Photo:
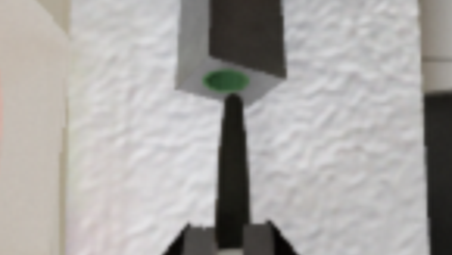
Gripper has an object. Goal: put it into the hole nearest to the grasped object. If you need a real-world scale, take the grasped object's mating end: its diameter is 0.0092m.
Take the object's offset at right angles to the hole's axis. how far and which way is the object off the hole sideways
2.0 mm right
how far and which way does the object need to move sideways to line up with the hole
2.0 mm left
